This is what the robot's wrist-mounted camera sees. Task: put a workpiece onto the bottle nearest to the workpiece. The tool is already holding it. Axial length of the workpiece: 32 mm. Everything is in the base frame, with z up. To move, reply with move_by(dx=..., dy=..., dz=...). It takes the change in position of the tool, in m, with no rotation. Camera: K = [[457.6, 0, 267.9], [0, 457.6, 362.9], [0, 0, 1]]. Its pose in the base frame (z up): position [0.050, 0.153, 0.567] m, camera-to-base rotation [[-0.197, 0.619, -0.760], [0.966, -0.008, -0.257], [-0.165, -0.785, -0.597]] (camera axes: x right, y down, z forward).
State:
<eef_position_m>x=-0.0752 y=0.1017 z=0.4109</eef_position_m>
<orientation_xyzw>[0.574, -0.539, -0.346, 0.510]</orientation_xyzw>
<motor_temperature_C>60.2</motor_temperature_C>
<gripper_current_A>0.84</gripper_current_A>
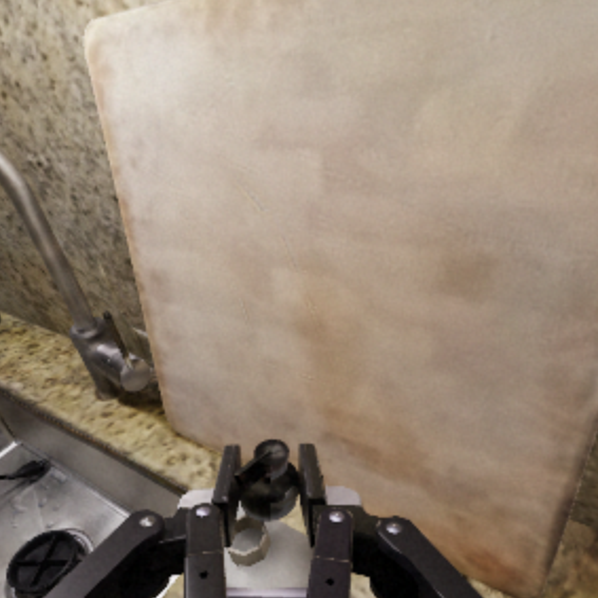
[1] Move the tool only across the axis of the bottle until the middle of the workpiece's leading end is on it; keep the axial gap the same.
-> move_by(dx=0.0145, dy=-0.0086, dz=0.0000)

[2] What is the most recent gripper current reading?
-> 0.84 A

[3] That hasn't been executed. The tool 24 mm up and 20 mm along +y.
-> move_by(dx=0.0000, dy=0.0200, dz=0.0240)
